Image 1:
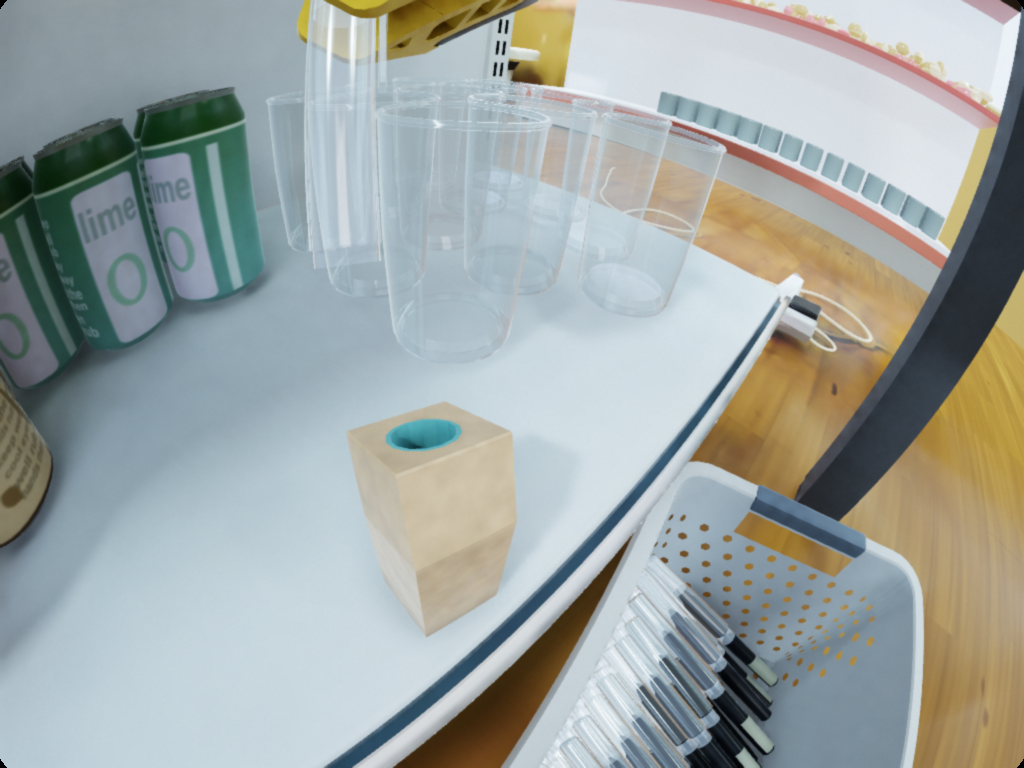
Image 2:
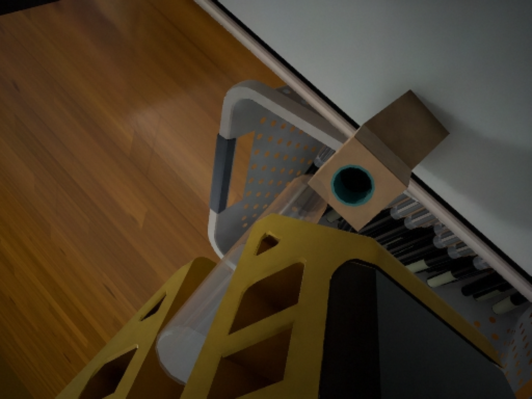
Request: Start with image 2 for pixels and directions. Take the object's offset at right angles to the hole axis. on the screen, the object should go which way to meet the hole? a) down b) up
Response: a

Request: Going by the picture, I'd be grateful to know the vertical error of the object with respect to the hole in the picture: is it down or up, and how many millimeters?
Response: Up, 7.4 mm

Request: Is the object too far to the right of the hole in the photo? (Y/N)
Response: N

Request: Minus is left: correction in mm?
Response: 6.7 mm
